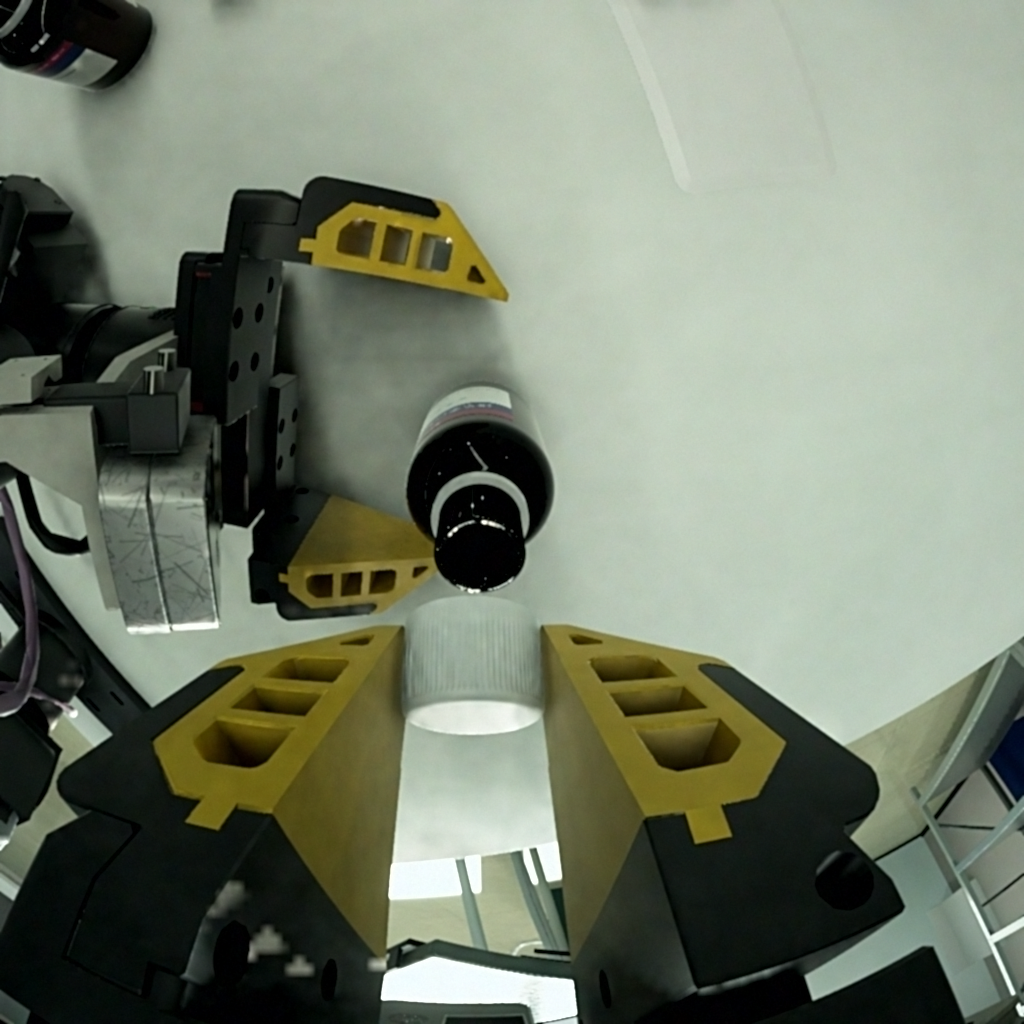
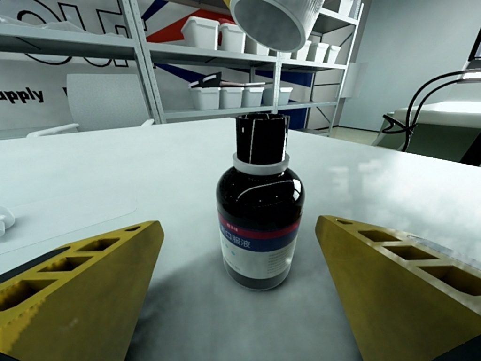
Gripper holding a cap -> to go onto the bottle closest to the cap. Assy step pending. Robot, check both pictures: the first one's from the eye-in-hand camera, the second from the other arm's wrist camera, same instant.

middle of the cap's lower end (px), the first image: [472, 627]
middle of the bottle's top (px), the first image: [479, 555]
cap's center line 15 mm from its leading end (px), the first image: [473, 696]
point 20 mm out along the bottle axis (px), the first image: [479, 604]
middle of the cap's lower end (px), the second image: [267, 29]
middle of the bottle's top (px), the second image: [262, 116]
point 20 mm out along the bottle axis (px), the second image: [264, 58]
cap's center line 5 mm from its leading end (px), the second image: [274, 10]
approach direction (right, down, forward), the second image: [0.02, 0.88, 0.48]
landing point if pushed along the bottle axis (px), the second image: [263, 116]
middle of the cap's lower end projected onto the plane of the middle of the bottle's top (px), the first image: [473, 555]
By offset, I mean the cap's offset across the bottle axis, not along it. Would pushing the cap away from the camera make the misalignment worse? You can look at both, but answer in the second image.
No
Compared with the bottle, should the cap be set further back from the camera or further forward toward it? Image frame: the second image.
Further back
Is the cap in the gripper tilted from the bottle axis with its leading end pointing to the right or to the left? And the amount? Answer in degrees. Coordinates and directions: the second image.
left, 22°
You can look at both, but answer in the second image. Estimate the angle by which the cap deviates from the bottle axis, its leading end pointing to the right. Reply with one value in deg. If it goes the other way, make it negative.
-22
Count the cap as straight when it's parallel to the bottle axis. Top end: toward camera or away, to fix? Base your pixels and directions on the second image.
toward
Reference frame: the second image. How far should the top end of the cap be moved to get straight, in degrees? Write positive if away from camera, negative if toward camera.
-9°
